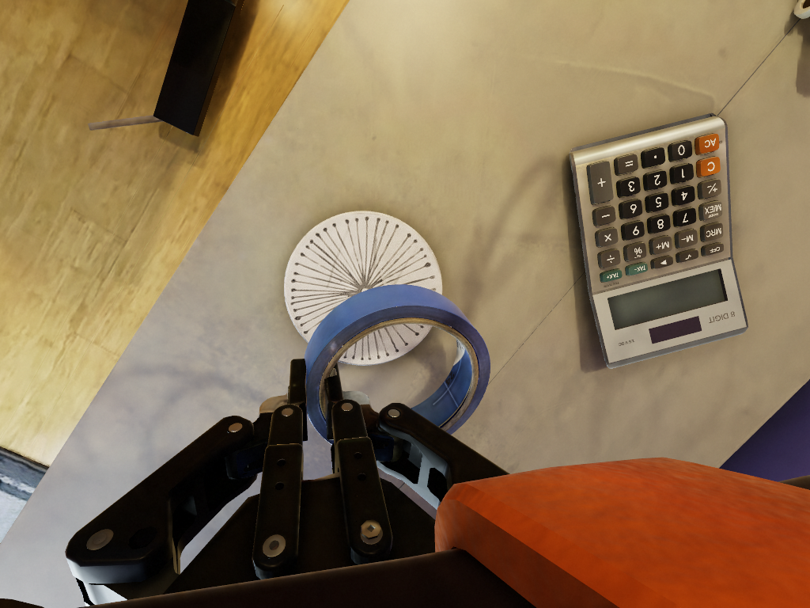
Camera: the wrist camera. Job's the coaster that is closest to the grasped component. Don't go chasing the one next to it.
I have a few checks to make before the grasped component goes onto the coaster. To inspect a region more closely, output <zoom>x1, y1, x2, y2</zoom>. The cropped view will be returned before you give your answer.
<zoom>190, 160, 560, 530</zoom>
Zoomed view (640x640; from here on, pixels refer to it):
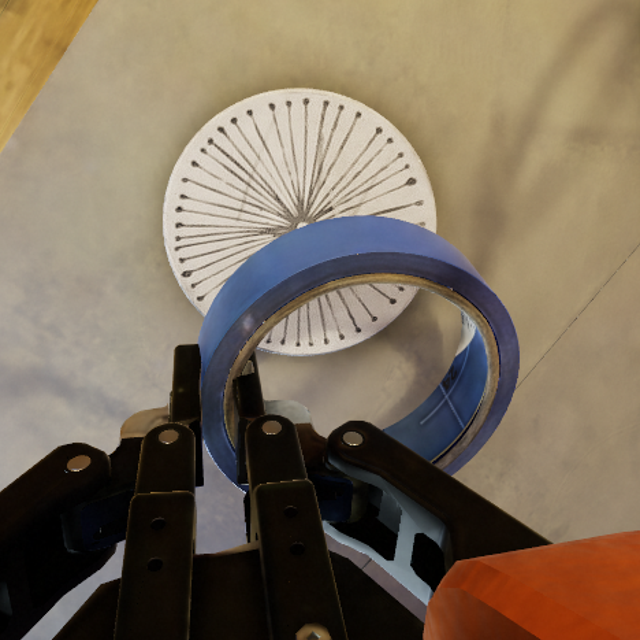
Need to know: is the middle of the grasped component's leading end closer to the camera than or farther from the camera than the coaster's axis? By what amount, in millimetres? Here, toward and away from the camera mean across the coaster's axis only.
Farther, 28 mm
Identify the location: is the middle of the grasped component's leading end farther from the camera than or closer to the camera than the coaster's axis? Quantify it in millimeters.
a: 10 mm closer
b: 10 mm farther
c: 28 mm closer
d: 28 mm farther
d
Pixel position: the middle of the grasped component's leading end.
[349, 346]
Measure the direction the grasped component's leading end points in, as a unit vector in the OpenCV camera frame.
[-0.24, -0.44, 0.87]
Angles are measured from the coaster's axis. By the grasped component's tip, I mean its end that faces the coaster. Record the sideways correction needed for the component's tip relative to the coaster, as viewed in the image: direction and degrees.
Right, 8°
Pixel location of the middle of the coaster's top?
[302, 230]
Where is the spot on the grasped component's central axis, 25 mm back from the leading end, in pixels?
[367, 395]
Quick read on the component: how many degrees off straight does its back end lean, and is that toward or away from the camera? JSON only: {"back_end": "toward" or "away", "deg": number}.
{"back_end": "away", "deg": 12}
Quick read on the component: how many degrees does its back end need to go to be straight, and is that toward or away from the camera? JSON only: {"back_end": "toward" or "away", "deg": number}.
{"back_end": "toward", "deg": 12}
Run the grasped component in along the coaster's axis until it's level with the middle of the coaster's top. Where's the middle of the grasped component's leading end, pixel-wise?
[341, 296]
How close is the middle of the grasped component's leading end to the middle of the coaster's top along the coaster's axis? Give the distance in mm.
Can't tell exactly when looking along the axis: probably 45 to 72 mm. A look from the side would settle it.
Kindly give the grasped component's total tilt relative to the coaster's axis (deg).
14°
